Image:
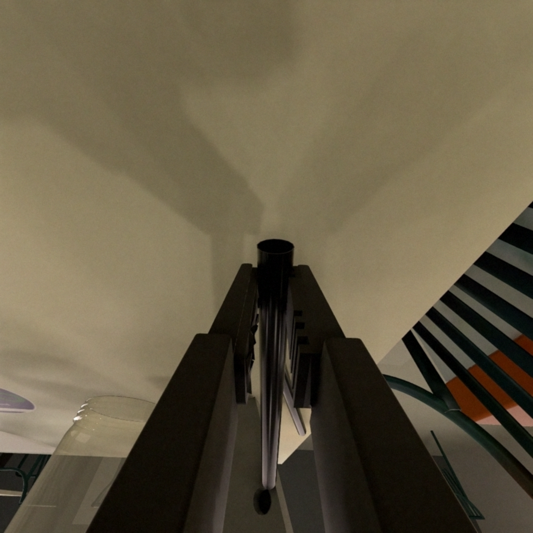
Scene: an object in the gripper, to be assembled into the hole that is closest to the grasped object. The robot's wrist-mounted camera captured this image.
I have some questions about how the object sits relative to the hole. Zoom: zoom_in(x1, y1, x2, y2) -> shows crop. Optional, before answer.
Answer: zoom_in(190, 420, 300, 530)
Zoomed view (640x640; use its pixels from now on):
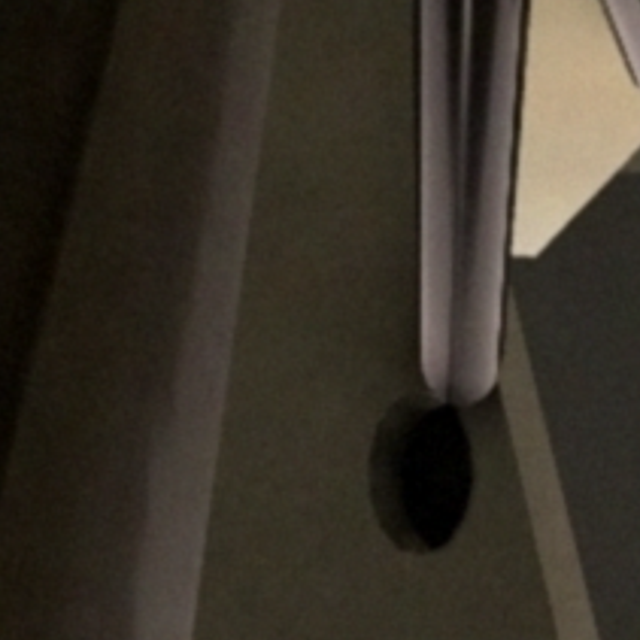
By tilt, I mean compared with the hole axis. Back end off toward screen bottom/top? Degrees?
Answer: Toward screen top, 10°
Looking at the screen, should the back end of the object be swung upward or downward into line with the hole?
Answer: downward
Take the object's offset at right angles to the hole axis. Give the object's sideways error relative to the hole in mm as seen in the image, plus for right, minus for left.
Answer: +5.8 mm
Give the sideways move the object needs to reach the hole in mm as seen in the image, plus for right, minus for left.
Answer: -5.8 mm
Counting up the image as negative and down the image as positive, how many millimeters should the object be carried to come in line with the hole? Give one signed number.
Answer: +11.0 mm
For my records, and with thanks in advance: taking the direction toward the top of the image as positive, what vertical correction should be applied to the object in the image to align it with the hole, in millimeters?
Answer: -11.0 mm
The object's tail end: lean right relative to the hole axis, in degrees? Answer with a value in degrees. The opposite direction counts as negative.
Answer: 12
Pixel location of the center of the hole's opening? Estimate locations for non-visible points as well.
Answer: (419, 469)
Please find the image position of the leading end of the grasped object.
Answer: (460, 343)
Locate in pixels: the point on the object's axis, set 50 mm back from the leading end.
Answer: (465, 186)
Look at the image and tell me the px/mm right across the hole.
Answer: 7.6
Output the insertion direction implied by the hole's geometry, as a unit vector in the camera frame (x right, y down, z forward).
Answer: [0.21, 0.76, 0.62]
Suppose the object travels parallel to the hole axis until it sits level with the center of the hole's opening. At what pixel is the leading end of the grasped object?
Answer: (463, 345)
